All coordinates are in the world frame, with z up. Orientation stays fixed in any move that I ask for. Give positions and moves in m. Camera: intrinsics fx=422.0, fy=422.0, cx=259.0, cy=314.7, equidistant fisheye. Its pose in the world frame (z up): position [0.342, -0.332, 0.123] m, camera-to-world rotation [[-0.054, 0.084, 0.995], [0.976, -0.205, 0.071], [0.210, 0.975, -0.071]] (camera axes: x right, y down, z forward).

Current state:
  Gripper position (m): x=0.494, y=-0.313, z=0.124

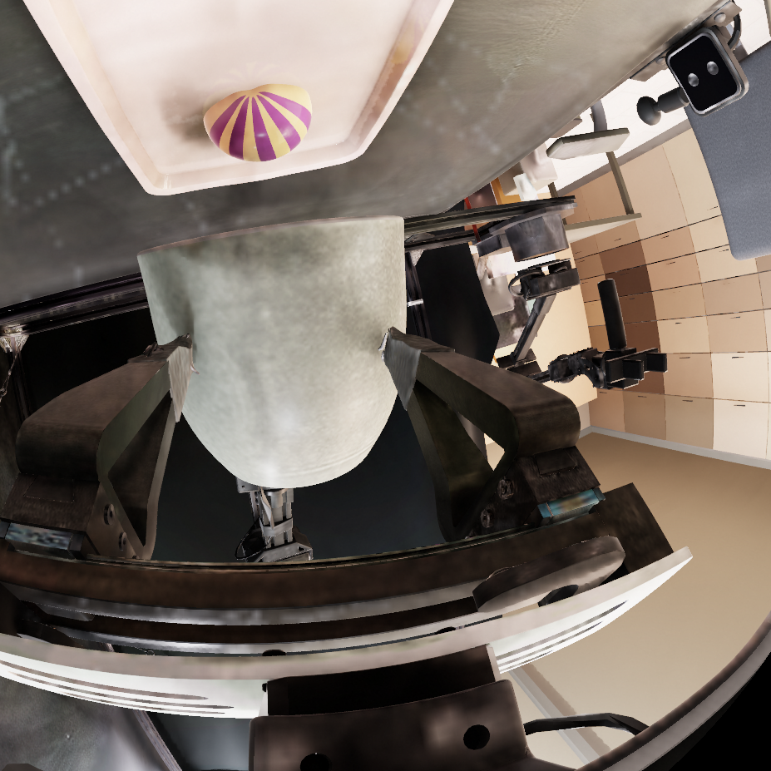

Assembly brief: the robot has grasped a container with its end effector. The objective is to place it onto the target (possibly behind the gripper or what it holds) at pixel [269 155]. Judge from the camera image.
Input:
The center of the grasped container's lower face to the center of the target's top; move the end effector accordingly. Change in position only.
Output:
x=0.002, y=0.008, z=-0.040

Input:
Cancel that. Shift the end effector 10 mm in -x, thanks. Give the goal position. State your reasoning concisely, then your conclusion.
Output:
Now at x=0.494, y=-0.313, z=0.124
Move by x=-0.010, y=0.000, z=0.000
x: 0.494 - 0.010 = 0.484
y: -0.313 + 0.000 = -0.313
z: 0.124 + 0.000 = 0.124
Answer: x=0.484, y=-0.313, z=0.124
